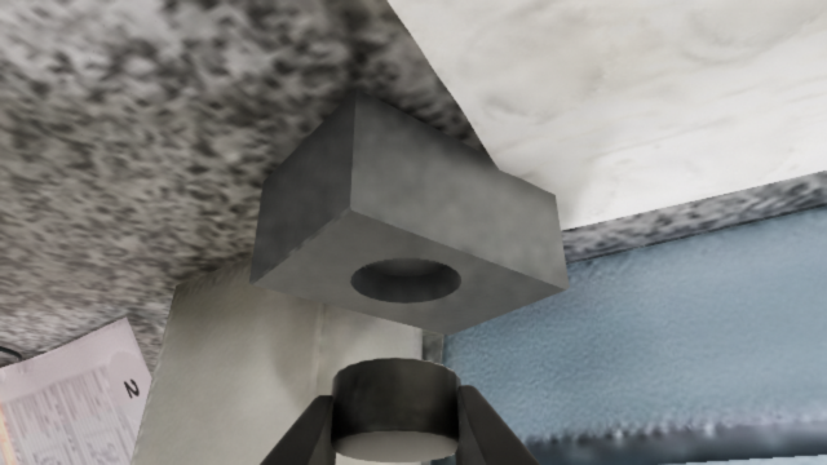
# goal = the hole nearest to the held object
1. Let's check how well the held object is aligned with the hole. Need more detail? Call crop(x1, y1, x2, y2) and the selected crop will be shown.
crop(210, 45, 630, 465)
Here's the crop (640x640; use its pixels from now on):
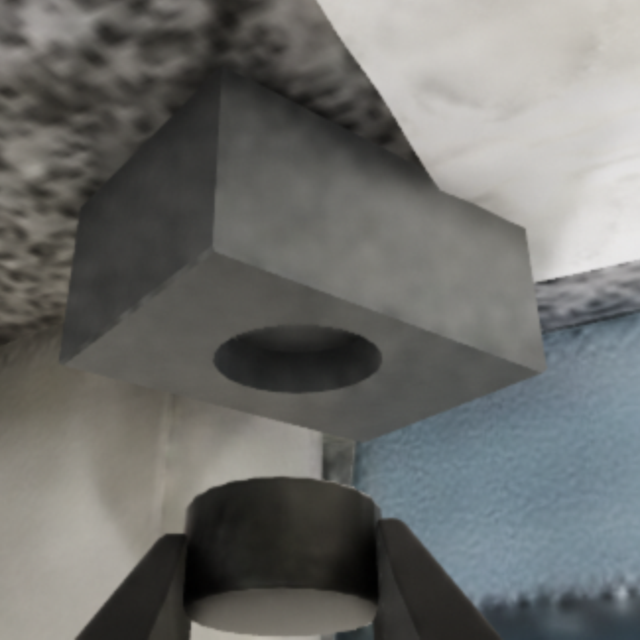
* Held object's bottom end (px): (283, 511)
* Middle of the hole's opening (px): (297, 361)
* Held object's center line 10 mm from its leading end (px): (282, 589)
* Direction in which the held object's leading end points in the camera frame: [0.00, -0.83, 0.56]
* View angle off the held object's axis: 70 deg
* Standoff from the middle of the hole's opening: 29 mm
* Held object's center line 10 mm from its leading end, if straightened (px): (283, 591)
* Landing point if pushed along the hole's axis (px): (284, 315)

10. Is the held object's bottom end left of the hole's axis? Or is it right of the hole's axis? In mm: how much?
Left, 2 mm

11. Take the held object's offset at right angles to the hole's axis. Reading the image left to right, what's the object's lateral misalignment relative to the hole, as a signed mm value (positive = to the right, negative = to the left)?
-2 mm

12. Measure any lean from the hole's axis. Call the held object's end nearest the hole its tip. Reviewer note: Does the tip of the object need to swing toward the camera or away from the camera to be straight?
The tip needs to swing 5° toward the camera.

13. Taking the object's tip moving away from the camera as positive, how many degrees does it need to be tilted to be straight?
-5°

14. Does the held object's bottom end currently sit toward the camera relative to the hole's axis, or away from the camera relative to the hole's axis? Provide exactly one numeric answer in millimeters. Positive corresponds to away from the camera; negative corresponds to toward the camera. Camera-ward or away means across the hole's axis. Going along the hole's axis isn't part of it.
-17

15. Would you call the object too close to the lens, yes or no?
Yes
